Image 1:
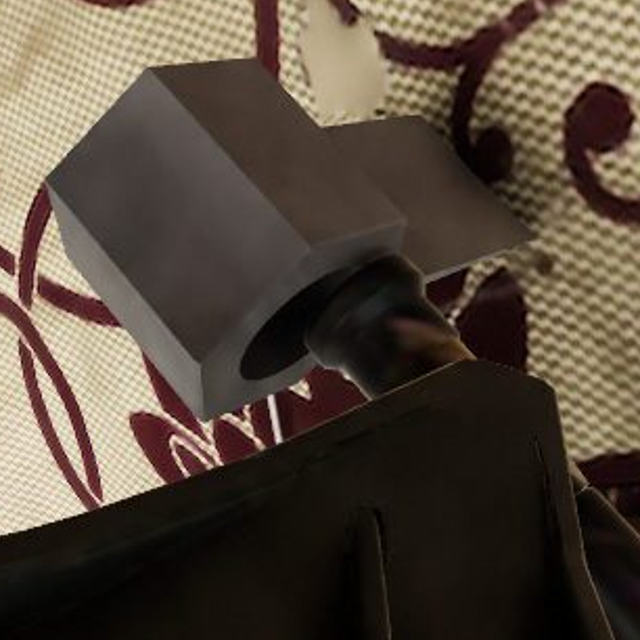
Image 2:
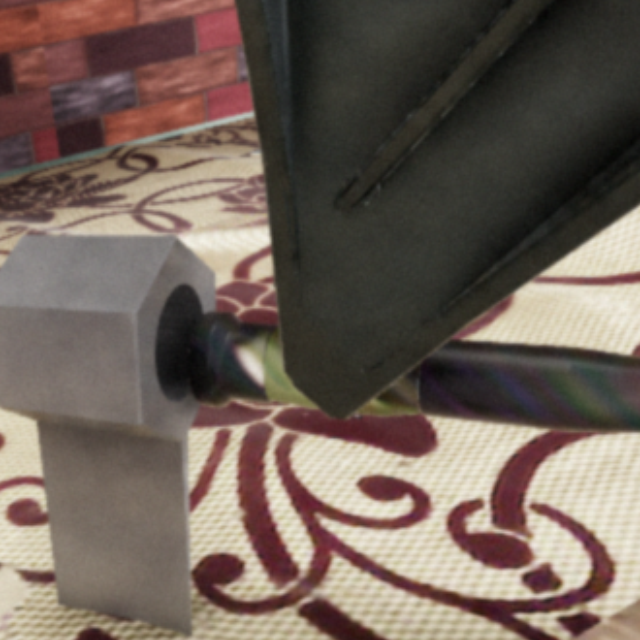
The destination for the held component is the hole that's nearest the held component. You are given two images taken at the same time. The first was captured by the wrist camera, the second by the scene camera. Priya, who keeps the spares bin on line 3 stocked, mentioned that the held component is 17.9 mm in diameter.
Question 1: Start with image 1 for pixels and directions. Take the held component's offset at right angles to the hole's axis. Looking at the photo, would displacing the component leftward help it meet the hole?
Yes
